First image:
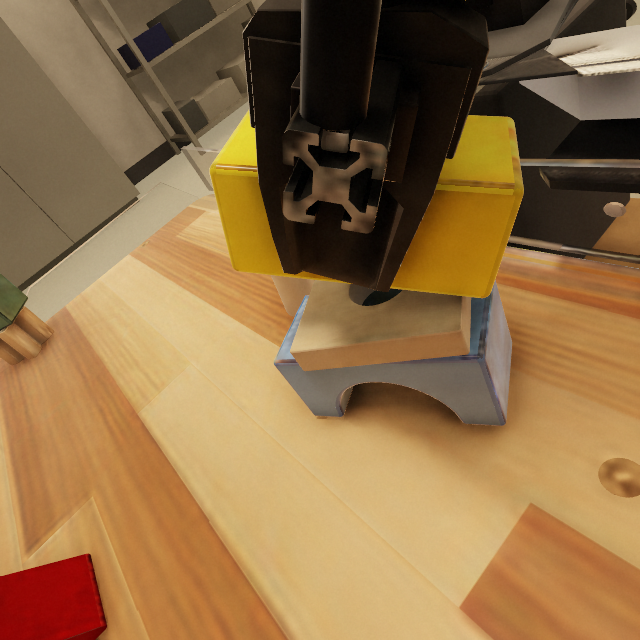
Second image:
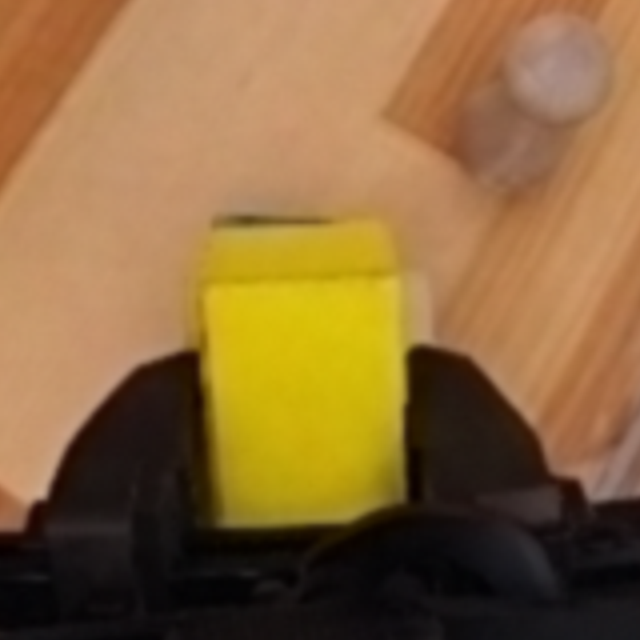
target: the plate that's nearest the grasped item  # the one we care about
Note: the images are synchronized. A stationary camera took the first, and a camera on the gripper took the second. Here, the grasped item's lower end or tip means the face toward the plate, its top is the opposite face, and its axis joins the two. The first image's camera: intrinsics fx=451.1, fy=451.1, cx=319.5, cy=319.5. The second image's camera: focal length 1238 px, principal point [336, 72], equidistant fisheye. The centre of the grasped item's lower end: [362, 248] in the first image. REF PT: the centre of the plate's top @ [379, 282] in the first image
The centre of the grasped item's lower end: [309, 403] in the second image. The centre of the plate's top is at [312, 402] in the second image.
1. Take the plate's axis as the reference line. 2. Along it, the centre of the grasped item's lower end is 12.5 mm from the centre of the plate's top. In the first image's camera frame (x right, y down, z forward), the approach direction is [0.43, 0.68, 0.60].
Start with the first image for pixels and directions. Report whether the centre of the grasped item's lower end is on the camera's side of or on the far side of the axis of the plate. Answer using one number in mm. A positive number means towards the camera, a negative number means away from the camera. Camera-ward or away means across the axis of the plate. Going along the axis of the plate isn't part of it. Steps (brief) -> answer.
Lower end at [362, 248], plate at [379, 282]
Gap along the axis ≈ 12.5 mm
Pushed straight on, it lands at [380, 283]
Its miss has a component of 1.8 px towards the camera
Scale that way ≈ 2.19 px/mm
Offset = 1.8 / 2.19 = 0.8 mm
Answer: 0.8
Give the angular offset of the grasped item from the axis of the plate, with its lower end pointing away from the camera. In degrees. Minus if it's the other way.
12
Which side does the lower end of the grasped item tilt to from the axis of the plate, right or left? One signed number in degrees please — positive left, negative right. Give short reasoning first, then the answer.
Lower end at [362, 248]
10 mm back along its center line: [363, 215]
If it were straight, that would be at [347, 216]
The difference has a component of 14.9 px right
At about 4.25 px/mm, that's 14.9 / 4.25 = 3.5 mm
Its top leans asin(3.5 / 10) = 20° that way, so its lower end points left
Answer: 20
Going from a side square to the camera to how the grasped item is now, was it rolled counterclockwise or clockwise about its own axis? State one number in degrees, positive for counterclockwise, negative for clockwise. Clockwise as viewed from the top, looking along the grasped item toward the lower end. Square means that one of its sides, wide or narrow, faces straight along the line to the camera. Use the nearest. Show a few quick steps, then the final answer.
Across its lower end, its midline runs from [249, 237] to [487, 259]
Square to the camera, that would run from [245, 246] to [485, 249]
So it's rolled about 7° clockwise
Answer: -7
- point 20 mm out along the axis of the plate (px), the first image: [350, 223]
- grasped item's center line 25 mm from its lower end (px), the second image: [309, 469]
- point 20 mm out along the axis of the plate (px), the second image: [315, 400]
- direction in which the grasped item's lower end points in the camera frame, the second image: [-0.02, -0.13, 0.99]
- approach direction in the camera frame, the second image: [-0.04, 0.28, 0.96]
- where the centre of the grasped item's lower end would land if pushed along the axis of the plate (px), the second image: [308, 404]
